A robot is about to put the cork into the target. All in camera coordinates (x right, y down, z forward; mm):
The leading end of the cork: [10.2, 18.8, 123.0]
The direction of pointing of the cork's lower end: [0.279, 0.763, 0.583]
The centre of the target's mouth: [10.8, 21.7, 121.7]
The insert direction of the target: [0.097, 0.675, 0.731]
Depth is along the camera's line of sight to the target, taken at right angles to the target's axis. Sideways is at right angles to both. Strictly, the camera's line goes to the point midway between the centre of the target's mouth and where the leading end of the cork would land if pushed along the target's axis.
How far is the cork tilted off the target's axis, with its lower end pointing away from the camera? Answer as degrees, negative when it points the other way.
-10
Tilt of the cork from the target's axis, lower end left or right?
Right
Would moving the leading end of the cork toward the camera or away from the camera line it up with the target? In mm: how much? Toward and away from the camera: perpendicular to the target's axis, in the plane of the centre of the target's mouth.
3.0 mm toward
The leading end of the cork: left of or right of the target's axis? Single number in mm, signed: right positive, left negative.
-0.5
